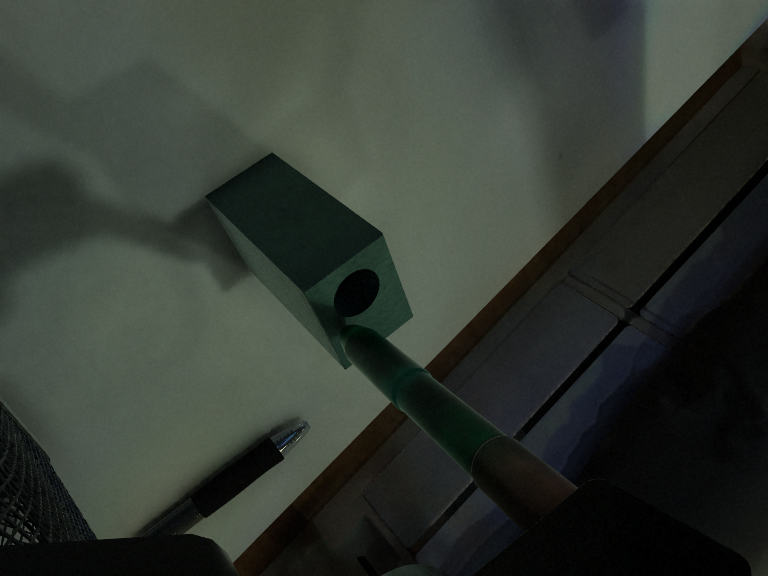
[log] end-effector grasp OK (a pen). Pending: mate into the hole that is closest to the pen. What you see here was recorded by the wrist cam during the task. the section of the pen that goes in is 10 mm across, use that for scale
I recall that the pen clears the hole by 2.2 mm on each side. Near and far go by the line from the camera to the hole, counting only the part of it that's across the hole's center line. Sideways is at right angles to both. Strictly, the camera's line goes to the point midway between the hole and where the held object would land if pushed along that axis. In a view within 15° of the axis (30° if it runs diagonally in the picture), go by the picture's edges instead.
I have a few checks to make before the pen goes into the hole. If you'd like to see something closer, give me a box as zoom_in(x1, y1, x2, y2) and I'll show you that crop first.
zoom_in(250, 260, 470, 480)
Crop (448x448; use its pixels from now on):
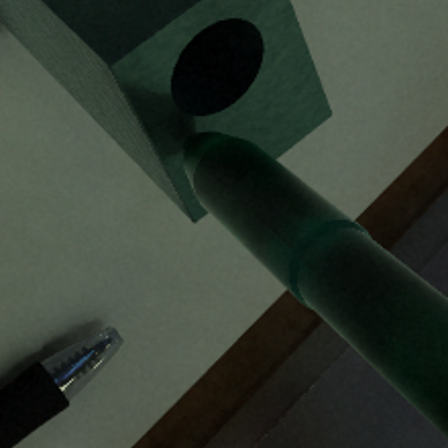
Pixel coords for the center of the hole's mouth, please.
(218, 68)
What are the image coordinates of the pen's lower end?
(193, 144)
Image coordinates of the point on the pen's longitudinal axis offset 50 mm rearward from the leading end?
(370, 296)
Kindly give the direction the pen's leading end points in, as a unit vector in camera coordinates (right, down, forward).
[-0.40, -0.24, 0.89]
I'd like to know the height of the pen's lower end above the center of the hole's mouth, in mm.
1.5 mm
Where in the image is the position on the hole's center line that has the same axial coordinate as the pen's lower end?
(224, 73)
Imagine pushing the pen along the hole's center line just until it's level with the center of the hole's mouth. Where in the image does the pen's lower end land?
(187, 138)
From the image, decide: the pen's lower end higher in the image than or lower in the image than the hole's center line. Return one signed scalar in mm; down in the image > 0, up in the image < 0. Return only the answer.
9.5
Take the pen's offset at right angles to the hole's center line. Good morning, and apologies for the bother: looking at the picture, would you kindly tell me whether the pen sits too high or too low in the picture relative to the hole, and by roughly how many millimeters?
Too low, by 9.5 mm
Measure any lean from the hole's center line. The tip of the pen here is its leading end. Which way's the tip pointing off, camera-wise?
Away from the camera.
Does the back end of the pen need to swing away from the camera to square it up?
Yes
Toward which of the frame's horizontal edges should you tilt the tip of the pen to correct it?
Toward the top edge
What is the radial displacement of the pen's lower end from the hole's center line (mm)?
10.6 mm
